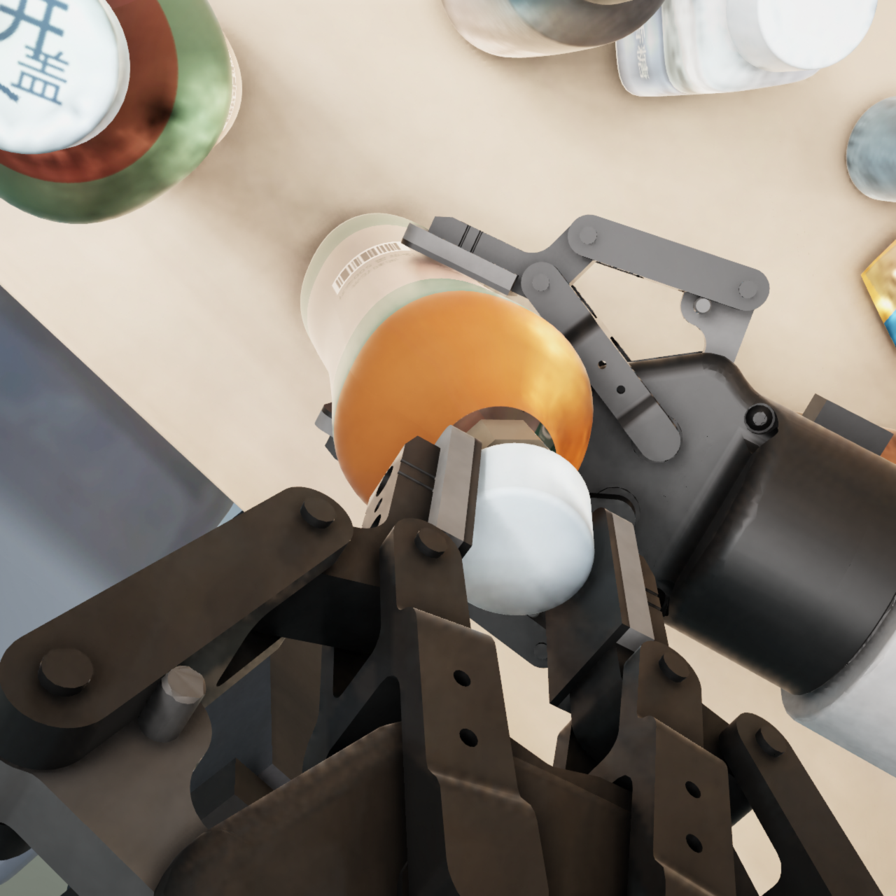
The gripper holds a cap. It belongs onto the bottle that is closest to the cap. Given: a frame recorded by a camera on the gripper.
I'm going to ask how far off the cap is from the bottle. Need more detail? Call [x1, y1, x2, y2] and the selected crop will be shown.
[420, 370, 660, 610]
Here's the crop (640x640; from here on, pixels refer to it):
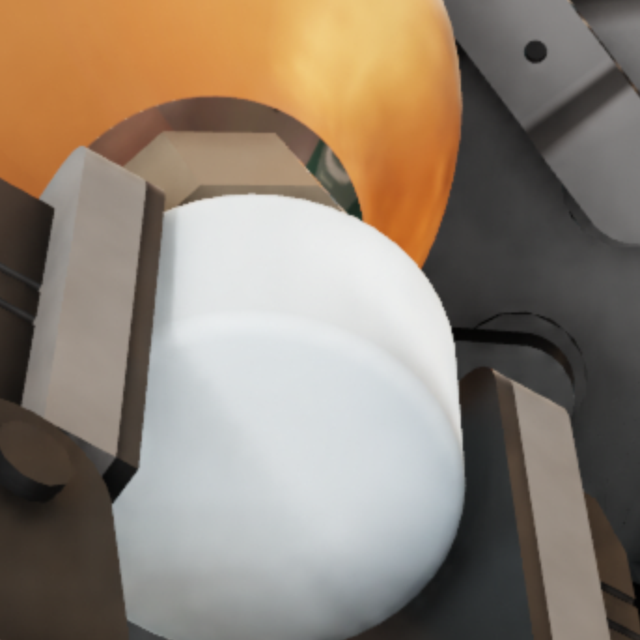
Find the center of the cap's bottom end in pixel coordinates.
(255, 357)
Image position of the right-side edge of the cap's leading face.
(453, 373)
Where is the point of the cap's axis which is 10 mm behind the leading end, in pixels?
(252, 437)
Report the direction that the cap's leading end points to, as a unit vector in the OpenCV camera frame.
[0.08, -0.52, 0.85]
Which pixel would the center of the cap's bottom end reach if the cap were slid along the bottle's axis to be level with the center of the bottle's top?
(234, 324)
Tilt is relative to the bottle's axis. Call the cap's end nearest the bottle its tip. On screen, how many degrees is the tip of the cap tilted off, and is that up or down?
11°, up
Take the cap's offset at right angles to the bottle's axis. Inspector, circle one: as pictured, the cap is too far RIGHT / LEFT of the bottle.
Left
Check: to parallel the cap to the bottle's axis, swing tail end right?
Yes
